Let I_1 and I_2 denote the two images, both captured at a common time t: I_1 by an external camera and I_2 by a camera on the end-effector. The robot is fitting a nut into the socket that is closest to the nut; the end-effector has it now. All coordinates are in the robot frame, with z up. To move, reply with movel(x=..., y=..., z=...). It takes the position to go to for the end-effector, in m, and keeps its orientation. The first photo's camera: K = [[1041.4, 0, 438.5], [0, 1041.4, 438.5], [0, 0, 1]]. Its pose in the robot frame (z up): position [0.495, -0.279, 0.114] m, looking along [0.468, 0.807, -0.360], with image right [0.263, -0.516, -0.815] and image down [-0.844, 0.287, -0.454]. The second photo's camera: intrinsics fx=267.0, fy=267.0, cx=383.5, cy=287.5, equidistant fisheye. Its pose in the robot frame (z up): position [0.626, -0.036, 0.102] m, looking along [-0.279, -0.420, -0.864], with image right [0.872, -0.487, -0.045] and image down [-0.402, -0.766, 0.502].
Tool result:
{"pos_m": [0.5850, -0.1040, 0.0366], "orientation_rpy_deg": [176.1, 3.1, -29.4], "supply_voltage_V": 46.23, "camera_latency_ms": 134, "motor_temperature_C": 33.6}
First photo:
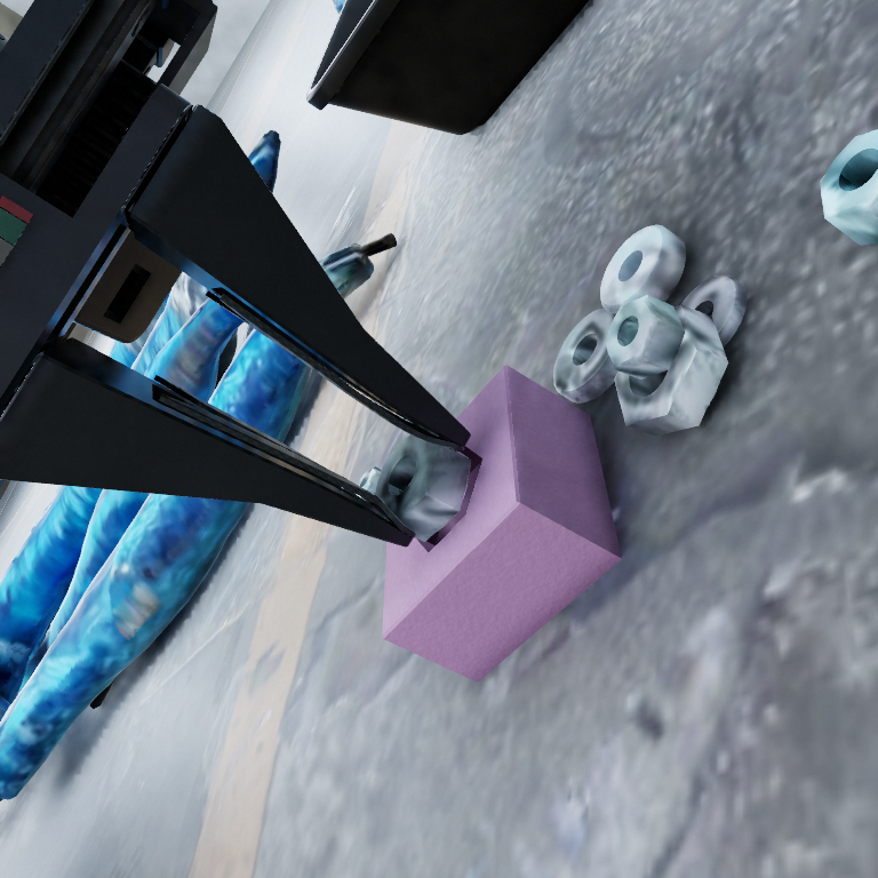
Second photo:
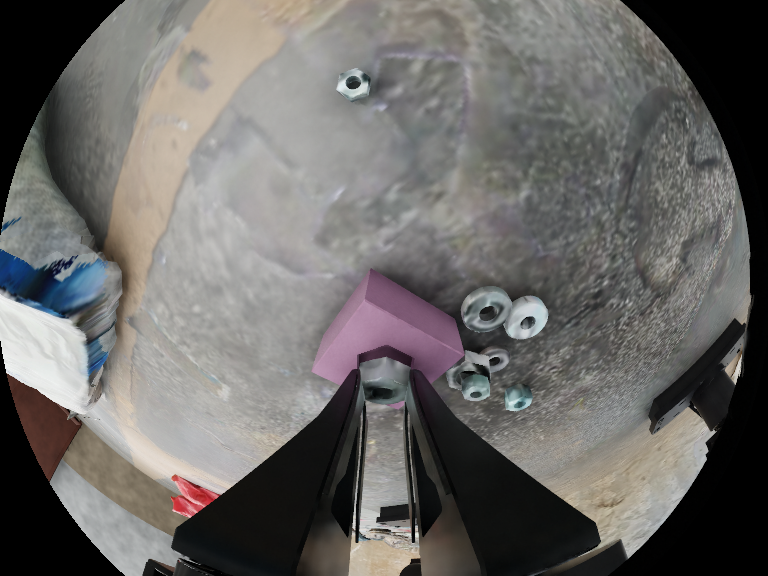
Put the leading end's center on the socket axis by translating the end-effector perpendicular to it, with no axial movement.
movel(x=0.5851, y=-0.1038, z=0.0366)
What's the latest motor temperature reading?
33.6 C
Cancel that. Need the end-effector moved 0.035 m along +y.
movel(x=0.5850, y=-0.0690, z=0.0366)
